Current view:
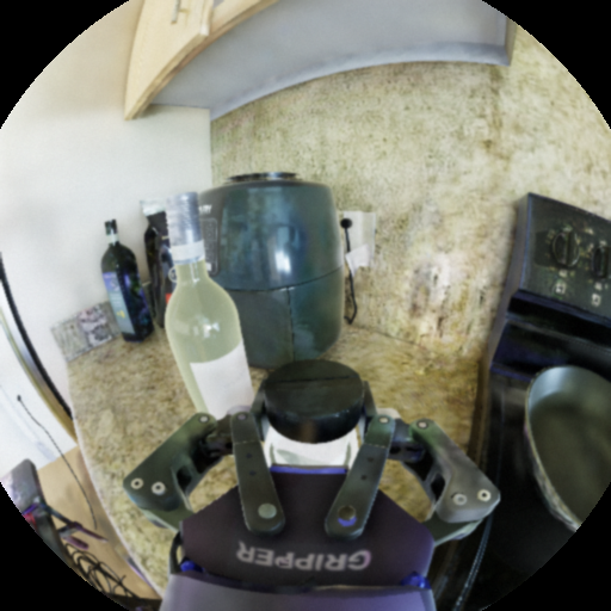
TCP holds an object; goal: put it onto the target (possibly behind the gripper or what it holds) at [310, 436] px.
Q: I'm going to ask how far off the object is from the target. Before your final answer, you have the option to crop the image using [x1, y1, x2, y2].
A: [220, 340, 390, 510]
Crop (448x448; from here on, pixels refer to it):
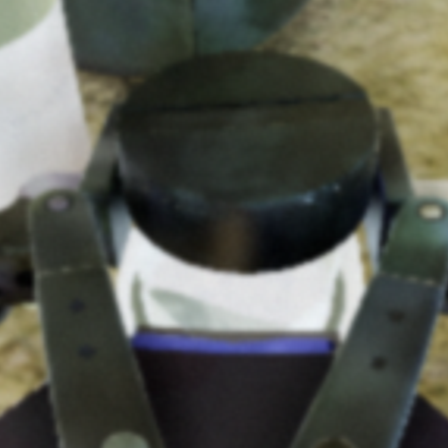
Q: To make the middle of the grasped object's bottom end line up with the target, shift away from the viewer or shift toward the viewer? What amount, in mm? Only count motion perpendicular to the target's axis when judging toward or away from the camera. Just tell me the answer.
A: 6.6 mm toward
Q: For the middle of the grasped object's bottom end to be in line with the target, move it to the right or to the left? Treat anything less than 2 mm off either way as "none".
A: Left
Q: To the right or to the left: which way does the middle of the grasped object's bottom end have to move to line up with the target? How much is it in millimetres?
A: 2.6 mm left
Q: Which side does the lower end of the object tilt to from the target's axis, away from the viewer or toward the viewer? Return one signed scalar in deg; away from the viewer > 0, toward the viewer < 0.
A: -9
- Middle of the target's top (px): (237, 255)
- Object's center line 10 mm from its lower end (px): (247, 148)
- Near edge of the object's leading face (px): (250, 275)
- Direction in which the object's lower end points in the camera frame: [0.02, 0.96, 0.30]
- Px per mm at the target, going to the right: 4.2
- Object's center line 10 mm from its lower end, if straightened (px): (247, 153)
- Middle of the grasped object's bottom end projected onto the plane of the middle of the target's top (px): (248, 233)
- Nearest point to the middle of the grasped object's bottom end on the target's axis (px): (236, 206)
